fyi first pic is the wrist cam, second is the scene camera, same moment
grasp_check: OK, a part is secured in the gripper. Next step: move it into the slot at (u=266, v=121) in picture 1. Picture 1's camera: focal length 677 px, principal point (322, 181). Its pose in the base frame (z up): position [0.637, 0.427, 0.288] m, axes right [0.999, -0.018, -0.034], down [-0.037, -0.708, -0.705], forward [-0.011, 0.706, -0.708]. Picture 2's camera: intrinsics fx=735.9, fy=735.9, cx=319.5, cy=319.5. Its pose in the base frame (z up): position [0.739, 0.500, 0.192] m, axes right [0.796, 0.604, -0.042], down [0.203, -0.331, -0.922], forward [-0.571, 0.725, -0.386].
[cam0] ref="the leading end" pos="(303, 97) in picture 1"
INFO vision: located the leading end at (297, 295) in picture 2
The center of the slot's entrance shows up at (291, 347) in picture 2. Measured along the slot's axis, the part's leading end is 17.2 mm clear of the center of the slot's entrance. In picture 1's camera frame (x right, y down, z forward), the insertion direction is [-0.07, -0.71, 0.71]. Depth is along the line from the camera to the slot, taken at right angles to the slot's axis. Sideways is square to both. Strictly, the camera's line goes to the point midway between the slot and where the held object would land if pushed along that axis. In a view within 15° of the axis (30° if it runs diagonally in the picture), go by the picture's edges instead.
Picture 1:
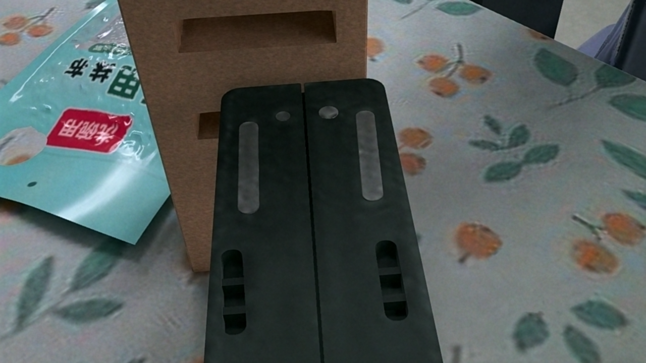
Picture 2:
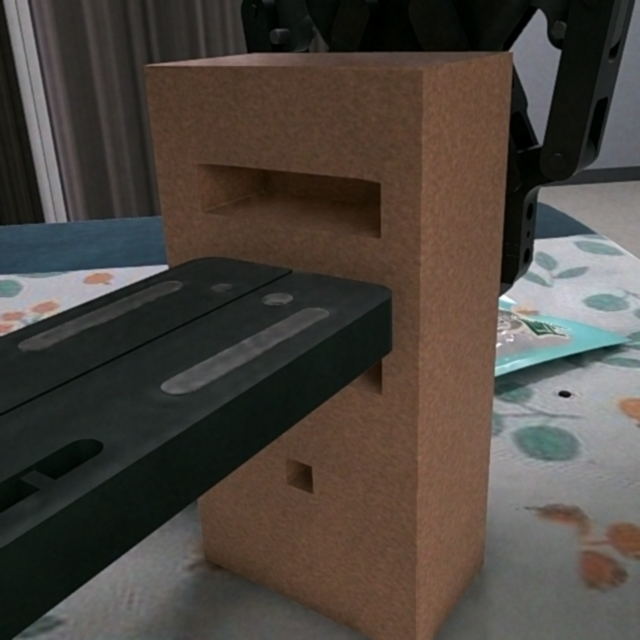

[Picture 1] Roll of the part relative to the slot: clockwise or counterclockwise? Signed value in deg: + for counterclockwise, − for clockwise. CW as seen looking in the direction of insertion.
1
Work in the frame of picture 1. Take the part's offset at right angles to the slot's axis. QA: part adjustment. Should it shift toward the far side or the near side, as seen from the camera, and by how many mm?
Far side, 26.1 mm
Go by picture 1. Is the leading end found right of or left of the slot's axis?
right
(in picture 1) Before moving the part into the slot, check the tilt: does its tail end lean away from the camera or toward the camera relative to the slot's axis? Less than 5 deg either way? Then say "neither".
neither
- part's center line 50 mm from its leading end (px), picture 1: (310, 190)
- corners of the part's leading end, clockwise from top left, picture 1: (229, 88), (375, 77), (374, 105), (234, 116)
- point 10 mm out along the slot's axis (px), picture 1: (266, 137)
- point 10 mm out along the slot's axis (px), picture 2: (270, 360)
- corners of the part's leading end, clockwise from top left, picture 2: (213, 255), (393, 286), (393, 340), (218, 302)
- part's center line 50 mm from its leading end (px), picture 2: (151, 373)
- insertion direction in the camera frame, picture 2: [0.56, -0.34, 0.75]
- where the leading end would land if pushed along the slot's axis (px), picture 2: (335, 275)
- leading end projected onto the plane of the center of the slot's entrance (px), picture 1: (301, 70)
